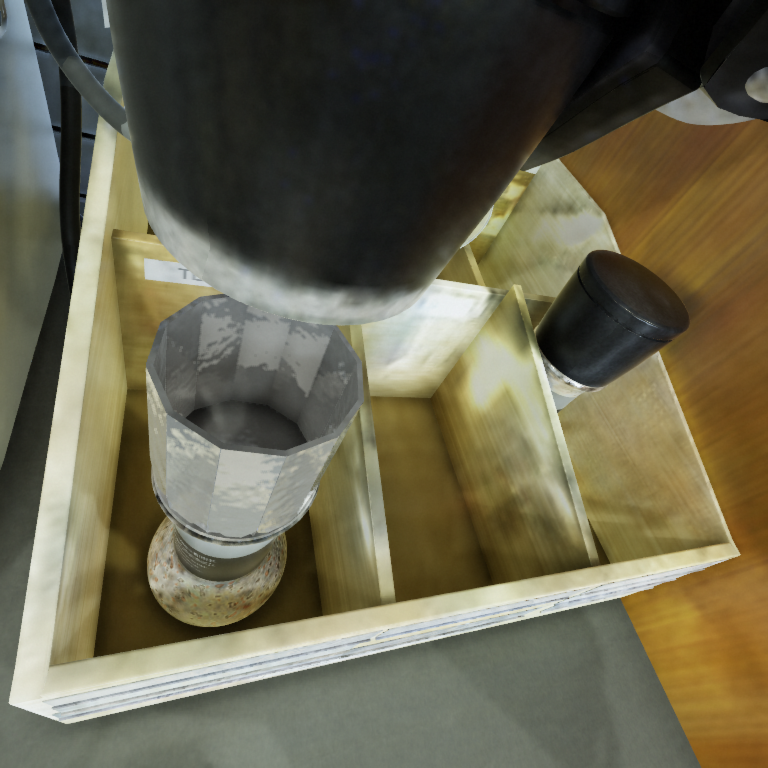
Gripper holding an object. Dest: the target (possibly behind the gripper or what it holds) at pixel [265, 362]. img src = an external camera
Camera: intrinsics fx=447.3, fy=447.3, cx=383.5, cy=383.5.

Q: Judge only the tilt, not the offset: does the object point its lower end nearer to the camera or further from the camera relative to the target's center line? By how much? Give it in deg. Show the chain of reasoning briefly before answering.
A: If it were straight, the object would be seen about 58° from end-on
It's seen about 58° from end-on
Its tail end leans 58 - 58 = 0°
=> 0°
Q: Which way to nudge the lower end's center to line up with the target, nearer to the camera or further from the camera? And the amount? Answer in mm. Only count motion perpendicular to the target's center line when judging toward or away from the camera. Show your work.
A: Lower end at (300, 225), target at (265, 362)
Gap along the axis ≈ 36.3 mm
Pushed straight on, it lands at (268, 356)
Its miss has a component of 6.9 px further from the camera
Scale that way ≈ 3.18 px/mm
Offset = 6.9 / 3.18 = 2.2 mm
=> nearer, 2.2 mm
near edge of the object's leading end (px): (277, 319)
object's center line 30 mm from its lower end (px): (355, 32)
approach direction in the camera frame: [-0.35, 0.60, 0.72]
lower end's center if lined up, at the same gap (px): (298, 231)
